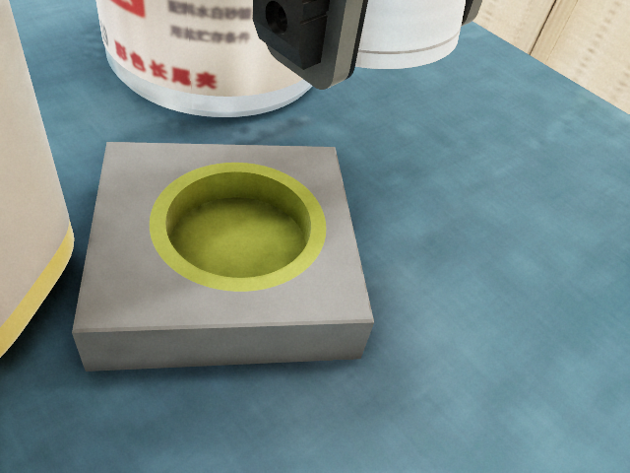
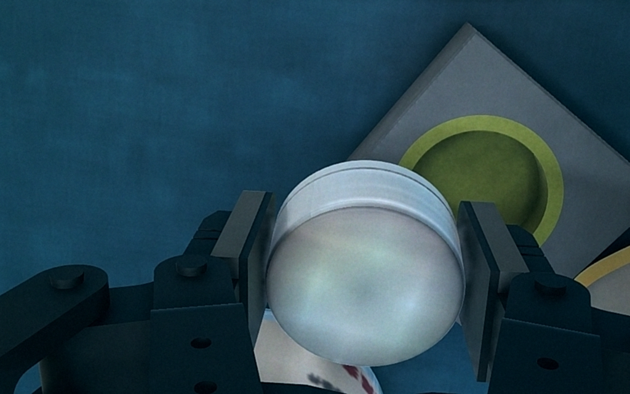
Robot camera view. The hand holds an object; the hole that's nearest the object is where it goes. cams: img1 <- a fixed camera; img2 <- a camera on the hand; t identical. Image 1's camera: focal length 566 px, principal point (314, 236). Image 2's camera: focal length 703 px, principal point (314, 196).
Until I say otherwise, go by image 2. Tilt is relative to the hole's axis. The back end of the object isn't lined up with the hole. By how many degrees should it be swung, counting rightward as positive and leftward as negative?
+2°
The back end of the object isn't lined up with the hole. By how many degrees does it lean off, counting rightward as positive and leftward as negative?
-2°
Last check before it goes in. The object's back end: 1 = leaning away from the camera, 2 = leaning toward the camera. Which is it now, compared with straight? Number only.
1
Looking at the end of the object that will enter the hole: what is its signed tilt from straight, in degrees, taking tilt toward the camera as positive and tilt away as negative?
8°
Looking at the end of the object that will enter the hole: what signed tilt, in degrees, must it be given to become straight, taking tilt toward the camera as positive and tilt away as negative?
-8°
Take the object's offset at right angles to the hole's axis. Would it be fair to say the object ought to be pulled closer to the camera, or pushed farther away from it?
pushed
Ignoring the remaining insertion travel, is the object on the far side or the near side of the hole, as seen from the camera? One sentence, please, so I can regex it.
It is on the near side.
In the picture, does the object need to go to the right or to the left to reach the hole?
It needs to go to the right.
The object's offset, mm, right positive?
-29 mm
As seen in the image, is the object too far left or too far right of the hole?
Too far left
